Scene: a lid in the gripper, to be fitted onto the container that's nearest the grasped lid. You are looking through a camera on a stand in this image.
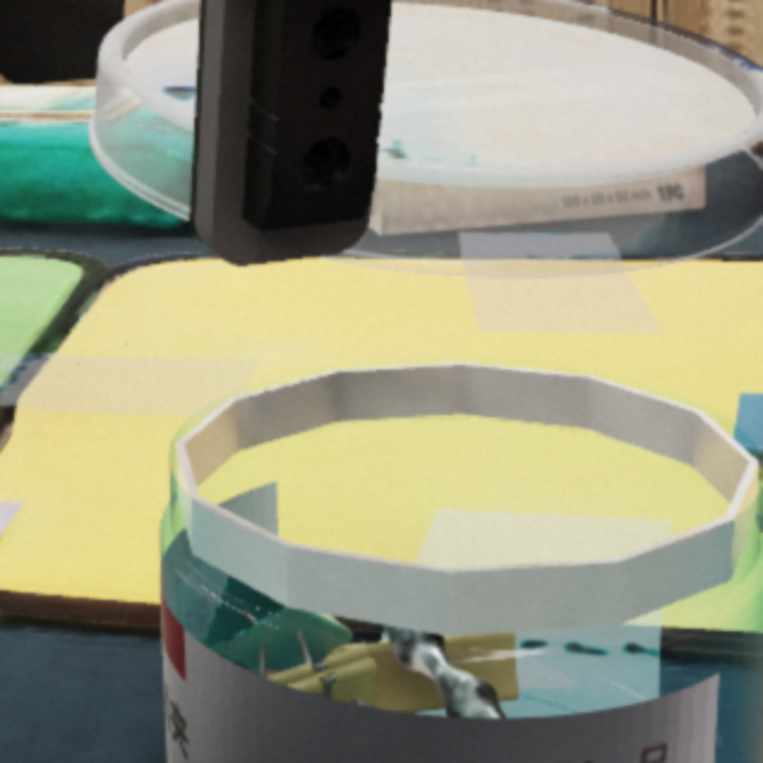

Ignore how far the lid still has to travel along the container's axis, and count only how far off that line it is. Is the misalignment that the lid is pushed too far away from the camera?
No
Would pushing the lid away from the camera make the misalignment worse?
No
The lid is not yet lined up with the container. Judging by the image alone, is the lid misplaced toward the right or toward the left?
Toward the left
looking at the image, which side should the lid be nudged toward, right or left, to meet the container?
right
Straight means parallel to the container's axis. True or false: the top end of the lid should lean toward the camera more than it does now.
False
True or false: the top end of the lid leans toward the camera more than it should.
True
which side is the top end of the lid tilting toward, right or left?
right
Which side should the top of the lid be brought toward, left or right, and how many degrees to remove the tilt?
Left, 6°
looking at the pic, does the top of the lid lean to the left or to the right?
right
